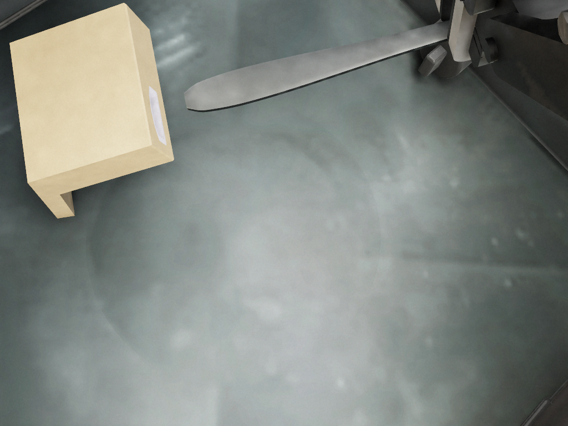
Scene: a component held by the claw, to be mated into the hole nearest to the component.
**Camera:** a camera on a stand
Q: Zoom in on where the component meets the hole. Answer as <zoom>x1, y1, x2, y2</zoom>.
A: <zoom>100, 0, 300, 200</zoom>
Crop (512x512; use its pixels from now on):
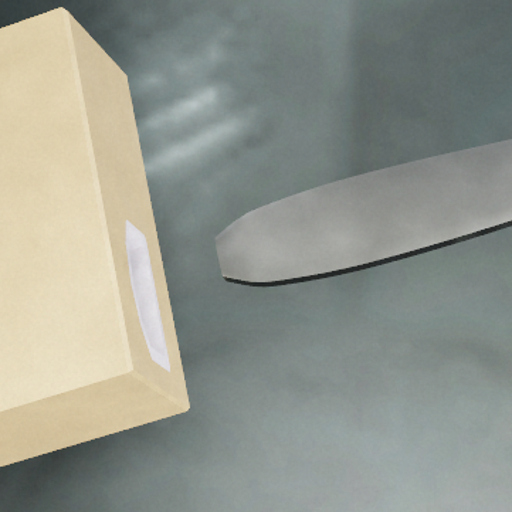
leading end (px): (219, 258)
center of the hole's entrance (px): (144, 293)
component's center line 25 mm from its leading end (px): (426, 203)
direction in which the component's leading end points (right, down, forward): [-0.97, 0.24, 0.09]
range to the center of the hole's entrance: 19.1 cm
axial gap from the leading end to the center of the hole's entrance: 11.4 mm
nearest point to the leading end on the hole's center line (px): (232, 265)
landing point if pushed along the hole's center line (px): (130, 286)
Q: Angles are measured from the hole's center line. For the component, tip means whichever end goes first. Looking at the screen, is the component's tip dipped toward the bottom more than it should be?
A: No
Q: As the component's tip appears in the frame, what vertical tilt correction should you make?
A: Tip tilted down
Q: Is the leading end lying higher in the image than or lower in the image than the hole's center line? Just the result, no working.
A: higher
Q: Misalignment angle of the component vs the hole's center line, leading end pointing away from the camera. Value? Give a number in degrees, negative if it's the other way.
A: -4
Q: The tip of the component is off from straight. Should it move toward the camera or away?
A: away
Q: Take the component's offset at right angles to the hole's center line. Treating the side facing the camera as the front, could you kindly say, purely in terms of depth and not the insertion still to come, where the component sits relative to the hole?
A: In front of it
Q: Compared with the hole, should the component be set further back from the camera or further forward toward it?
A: Further back
